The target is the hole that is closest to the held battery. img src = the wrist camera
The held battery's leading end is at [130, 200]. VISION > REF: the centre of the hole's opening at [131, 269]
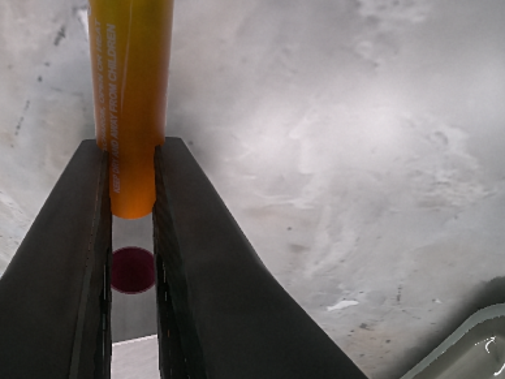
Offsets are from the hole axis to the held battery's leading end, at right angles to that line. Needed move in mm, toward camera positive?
-2 mm

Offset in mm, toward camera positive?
2 mm

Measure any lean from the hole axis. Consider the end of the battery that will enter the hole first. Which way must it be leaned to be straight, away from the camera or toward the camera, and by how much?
Toward the camera, 4°

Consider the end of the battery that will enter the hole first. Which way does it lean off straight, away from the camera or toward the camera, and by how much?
Away from the camera, 4°

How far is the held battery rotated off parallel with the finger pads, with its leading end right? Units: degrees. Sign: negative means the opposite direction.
-1

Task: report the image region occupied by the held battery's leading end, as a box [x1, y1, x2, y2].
[101, 178, 159, 224]

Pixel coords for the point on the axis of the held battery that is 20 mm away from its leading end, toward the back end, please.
[130, 116]

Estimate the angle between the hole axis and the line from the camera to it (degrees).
33°

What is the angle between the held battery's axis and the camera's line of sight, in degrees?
37°

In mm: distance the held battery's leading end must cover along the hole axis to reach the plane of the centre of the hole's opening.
26 mm

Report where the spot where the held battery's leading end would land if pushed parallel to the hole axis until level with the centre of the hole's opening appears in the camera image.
[132, 278]
